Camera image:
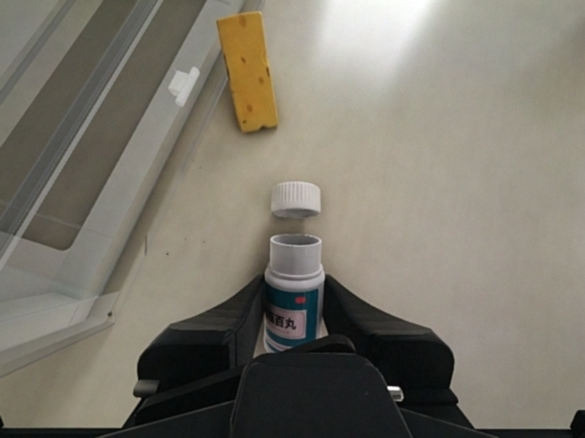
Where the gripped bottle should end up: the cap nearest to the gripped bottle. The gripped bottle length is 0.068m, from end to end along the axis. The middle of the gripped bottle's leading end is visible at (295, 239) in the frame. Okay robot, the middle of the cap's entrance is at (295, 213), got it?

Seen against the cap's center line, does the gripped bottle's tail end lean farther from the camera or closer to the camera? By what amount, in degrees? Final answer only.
Farther, 16°
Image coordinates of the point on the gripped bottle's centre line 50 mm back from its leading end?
(293, 316)
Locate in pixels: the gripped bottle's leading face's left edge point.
(270, 238)
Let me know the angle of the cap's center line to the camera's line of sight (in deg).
78°
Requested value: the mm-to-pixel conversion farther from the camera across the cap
0.3
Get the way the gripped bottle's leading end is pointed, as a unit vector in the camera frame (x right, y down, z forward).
[0.03, -0.99, -0.12]
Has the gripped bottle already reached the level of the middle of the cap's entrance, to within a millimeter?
No
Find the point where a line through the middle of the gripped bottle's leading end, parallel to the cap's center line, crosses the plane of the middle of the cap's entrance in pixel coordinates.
(296, 207)
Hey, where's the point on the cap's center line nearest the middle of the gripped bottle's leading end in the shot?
(295, 240)
